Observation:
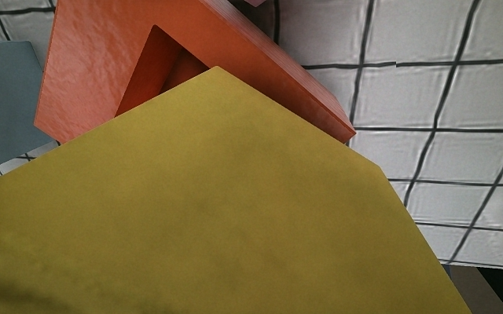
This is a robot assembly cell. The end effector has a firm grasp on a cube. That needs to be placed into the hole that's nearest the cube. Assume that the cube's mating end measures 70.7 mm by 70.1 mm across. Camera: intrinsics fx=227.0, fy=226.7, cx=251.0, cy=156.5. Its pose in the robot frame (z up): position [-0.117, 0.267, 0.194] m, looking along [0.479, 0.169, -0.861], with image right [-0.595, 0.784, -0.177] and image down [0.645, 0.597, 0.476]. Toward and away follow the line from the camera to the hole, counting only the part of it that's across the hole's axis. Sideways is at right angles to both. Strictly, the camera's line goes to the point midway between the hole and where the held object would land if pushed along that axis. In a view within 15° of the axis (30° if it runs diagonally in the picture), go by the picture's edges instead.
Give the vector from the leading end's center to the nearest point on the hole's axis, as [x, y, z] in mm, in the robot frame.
[11.1, -31.9, 0.0]
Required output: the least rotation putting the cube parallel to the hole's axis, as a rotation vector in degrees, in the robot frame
[2, 0, 0]
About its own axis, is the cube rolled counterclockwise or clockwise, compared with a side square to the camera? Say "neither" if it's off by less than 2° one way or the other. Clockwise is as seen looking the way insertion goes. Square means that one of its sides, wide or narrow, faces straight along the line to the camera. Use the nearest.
clockwise
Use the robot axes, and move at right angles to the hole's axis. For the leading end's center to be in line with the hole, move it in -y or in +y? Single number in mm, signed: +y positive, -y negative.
-31.9
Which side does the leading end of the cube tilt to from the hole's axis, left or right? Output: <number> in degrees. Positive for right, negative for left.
-2
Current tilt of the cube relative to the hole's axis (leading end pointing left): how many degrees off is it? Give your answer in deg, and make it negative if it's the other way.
+2
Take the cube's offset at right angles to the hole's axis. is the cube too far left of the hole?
no
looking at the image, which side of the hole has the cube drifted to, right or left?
right
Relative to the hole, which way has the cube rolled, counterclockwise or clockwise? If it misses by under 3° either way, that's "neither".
counterclockwise
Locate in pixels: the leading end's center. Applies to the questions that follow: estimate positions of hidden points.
(254, 181)
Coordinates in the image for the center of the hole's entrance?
(189, 146)
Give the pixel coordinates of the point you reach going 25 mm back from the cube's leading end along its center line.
(244, 225)
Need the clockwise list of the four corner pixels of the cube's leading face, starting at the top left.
(216, 63), (380, 166), (278, 256), (158, 194)
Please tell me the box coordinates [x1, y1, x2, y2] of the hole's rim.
[100, 22, 300, 225]
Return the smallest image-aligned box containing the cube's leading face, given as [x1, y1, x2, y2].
[158, 63, 380, 256]
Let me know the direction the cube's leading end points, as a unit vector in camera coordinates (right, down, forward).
[0.16, -0.49, 0.85]
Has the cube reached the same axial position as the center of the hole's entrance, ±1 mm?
no
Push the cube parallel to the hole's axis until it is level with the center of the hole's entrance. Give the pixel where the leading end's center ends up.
(257, 171)
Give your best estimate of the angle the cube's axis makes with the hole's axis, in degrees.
2°
